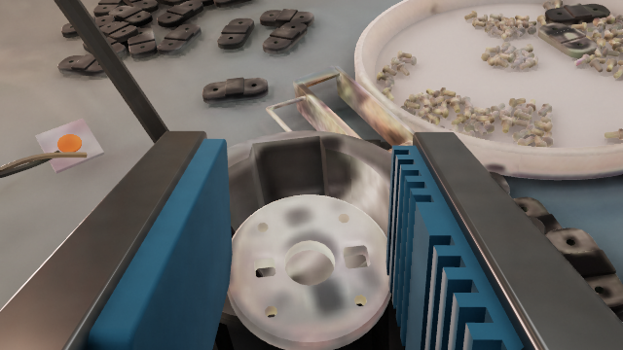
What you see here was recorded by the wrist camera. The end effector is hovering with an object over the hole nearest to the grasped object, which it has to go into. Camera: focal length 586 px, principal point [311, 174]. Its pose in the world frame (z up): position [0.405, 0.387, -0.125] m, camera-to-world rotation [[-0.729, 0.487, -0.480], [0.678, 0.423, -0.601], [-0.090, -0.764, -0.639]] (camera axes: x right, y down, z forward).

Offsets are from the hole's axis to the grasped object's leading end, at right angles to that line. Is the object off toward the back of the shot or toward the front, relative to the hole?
Toward the front
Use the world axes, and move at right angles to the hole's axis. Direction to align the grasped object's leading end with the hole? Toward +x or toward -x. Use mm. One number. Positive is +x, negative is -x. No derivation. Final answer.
-10.4
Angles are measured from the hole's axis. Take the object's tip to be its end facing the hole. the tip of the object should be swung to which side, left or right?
right
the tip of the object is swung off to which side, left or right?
left
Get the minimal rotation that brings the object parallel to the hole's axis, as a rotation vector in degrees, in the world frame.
[12, -5, 0]
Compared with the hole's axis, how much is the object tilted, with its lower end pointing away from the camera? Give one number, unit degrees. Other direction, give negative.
12.7
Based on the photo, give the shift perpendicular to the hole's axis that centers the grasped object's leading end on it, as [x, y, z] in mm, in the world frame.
[-10.4, -17.2, 0.0]
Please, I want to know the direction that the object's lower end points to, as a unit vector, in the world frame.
[-0.08, -0.21, -0.97]
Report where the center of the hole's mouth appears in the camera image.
[290, 209]
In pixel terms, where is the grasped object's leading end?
[309, 271]
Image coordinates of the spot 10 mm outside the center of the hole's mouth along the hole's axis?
[283, 167]
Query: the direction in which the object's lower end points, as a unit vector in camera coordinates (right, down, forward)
[0.00, 0.62, 0.79]
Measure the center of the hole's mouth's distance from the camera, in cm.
10.9 cm
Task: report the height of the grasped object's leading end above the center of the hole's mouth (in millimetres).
5.1
